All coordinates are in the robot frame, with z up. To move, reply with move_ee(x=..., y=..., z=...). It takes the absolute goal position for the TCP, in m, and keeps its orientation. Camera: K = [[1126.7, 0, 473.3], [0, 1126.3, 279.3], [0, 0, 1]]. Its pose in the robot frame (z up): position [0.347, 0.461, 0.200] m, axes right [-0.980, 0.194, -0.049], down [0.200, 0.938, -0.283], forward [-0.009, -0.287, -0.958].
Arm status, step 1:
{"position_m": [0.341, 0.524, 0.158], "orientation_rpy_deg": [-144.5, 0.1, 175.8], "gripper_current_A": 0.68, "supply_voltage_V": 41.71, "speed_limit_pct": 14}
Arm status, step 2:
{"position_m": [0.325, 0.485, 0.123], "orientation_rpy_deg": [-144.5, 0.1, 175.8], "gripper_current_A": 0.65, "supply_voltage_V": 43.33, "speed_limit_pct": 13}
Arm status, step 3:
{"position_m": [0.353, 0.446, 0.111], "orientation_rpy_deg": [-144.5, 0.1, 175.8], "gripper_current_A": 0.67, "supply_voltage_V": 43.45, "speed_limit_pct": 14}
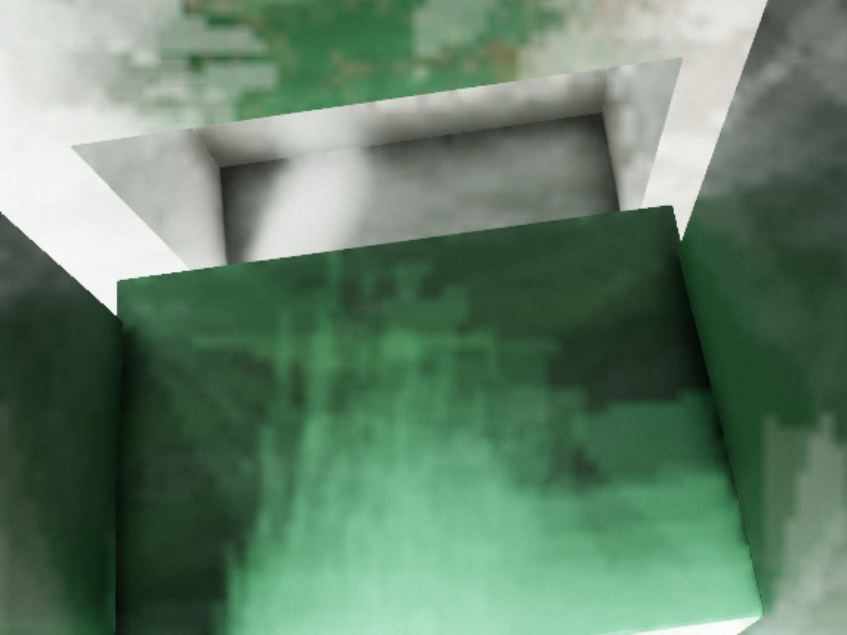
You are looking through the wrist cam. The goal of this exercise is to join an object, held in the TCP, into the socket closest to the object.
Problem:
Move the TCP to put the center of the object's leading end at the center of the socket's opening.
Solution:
move_ee(x=0.352, y=0.435, z=0.111)
